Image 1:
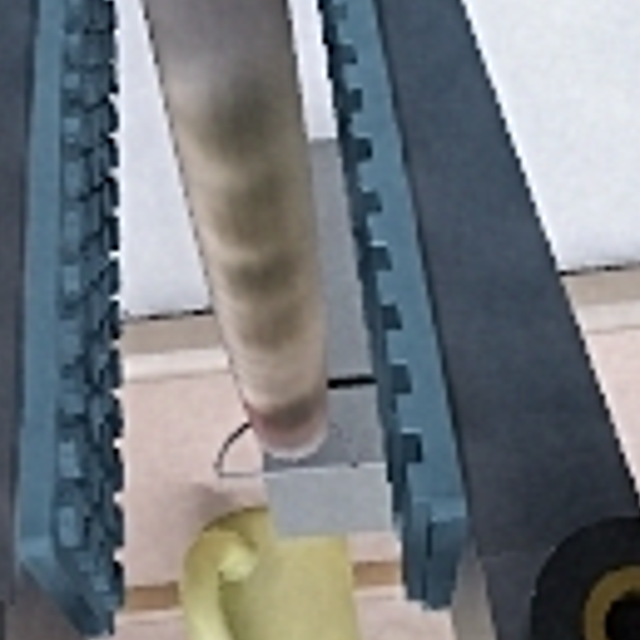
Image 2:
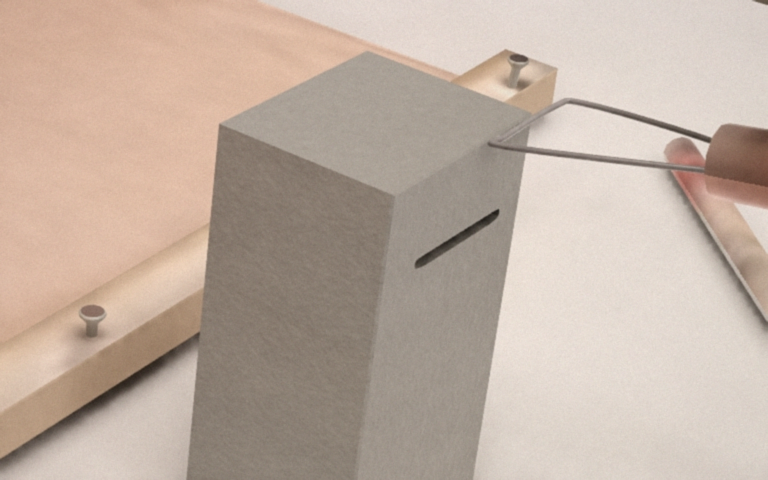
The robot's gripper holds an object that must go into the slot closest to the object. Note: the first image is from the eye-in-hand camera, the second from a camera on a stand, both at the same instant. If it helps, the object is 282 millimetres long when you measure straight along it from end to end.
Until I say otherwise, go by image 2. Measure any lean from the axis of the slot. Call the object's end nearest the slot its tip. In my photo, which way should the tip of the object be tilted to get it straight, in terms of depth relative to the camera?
Toward the camera
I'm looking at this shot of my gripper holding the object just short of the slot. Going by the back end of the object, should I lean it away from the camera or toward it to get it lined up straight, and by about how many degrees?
Away from the camera, 6.0°
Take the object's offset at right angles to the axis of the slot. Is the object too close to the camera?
No.
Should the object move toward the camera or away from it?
toward
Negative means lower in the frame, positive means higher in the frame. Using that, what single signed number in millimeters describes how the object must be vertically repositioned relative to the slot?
-31.0 mm
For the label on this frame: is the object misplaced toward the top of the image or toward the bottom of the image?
Top
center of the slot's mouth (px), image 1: x=362, y=380
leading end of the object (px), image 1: x=290, y=471
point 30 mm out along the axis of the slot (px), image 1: x=359, y=325
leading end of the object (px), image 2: x=523, y=121
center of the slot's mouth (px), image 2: x=457, y=239
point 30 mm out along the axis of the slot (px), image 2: x=569, y=285
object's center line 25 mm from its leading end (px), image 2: x=617, y=138
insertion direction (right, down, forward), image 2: [-0.83, -0.35, 0.44]
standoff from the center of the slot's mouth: 1.4 mm
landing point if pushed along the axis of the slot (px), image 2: x=518, y=119
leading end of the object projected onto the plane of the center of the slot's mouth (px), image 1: x=290, y=473
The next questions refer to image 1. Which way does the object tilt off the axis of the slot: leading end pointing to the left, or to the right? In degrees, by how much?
0.5° left
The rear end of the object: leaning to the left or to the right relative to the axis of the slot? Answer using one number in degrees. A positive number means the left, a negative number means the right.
-0.5
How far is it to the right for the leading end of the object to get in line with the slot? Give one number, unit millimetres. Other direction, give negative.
21.2
